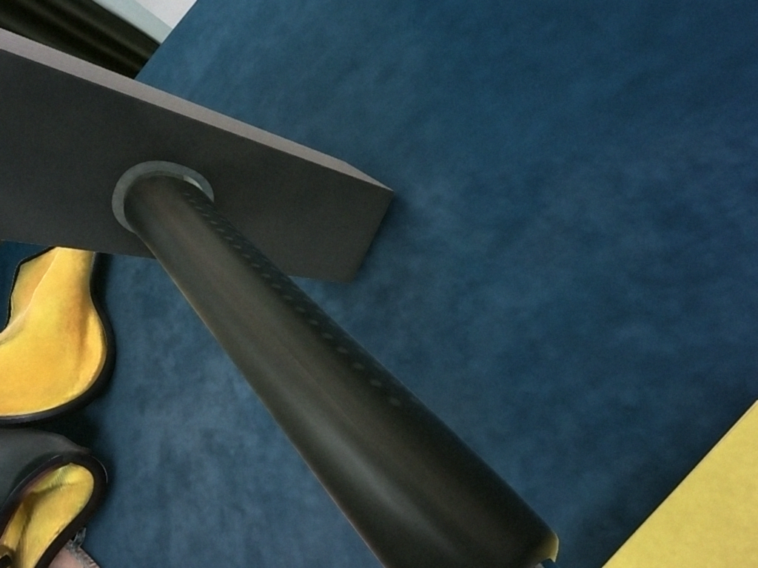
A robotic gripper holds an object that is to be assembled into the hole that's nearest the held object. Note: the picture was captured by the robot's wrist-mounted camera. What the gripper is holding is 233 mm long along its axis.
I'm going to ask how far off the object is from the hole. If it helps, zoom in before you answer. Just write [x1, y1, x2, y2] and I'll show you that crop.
[40, 40, 350, 350]
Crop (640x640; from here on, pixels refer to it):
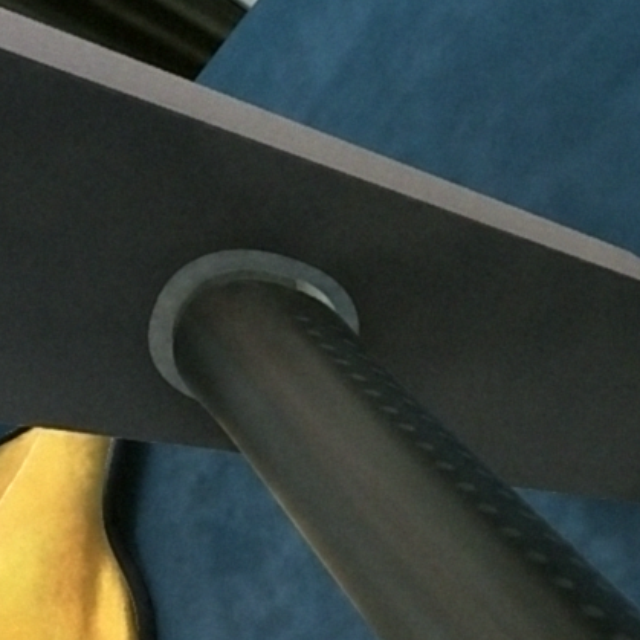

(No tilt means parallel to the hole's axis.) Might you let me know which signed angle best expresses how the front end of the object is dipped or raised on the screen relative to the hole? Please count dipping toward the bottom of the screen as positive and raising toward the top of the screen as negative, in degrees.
+3°

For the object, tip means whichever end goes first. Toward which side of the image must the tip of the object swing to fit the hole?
Left

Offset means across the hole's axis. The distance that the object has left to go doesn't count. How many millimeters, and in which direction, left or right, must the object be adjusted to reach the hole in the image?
2.4 mm, right

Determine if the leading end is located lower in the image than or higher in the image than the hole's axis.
Higher

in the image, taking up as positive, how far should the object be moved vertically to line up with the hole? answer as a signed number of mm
-3.4 mm

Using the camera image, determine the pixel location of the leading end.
(258, 342)

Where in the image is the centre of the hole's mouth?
(260, 335)

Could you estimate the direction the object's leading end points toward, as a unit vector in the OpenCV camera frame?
[-0.60, -0.46, 0.65]

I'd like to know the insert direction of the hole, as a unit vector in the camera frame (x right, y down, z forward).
[-0.63, -0.50, 0.60]

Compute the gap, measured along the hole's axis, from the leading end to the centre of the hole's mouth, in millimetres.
8.0 mm

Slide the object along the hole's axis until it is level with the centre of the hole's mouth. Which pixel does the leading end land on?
(237, 320)

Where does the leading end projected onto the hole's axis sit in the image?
(281, 357)
